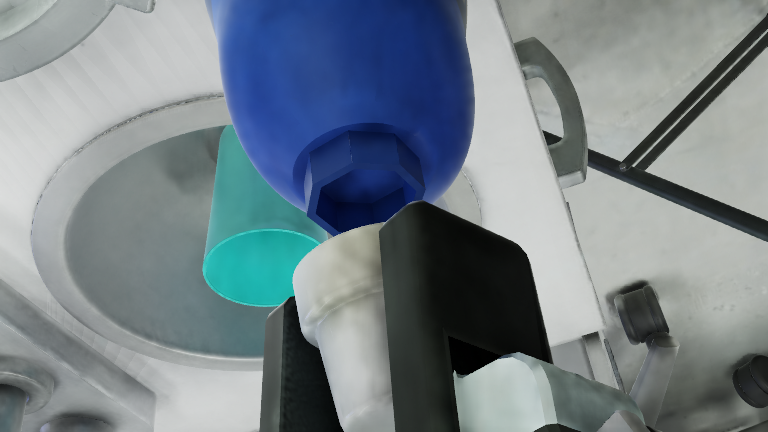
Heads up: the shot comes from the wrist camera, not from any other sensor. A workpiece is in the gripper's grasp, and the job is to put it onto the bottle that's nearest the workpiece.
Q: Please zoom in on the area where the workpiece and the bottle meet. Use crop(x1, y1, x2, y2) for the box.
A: crop(230, 50, 530, 350)
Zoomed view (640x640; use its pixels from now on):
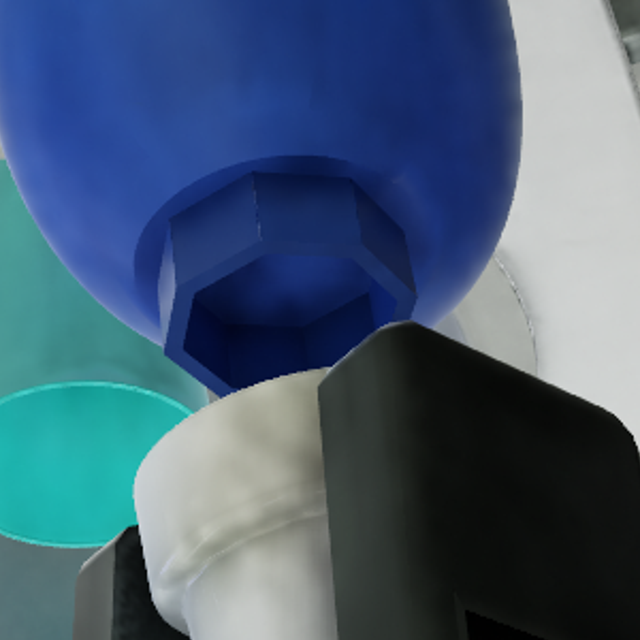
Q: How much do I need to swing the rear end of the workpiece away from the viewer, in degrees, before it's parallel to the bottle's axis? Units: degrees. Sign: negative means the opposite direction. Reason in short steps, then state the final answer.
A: If it were straight, the workpiece would be seen about 54° from end-on
It's seen about 63° from end-on
Its rear end leans 63 - 54 = 9° away from the viewer, so its leading end points toward the viewer
Final answer: -9
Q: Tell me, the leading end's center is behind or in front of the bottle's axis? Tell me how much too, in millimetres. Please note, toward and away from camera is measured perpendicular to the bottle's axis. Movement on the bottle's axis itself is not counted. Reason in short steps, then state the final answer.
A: Leading end at [310, 456], bottle at [289, 326]
Gap along the axis ≈ 15.4 mm
Pushed straight on, it lands at [288, 290]
Its miss has a component of 35.9 px toward the viewer
Scale that way ≈ 8.8 px/mm
Offset = 35.9 / 8.8 = 4.1 mm
Final answer: in front, 4.1 mm
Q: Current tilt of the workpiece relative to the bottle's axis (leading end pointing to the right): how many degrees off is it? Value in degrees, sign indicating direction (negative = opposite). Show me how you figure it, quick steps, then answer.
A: Leading end at [310, 456]
10 mm back along its center line: [343, 588]
If it were straight, that would be at [327, 579]
The difference has a component of 14.8 px to the right
At about 15.29 px/mm, that's 14.8 / 15.29 = 1.0 mm
Its rear end leans asin(1.0 / 10) = 6° that way, so its leading end points to the left
Final answer: -6
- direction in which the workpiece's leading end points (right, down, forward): [-0.22, -0.84, 0.50]
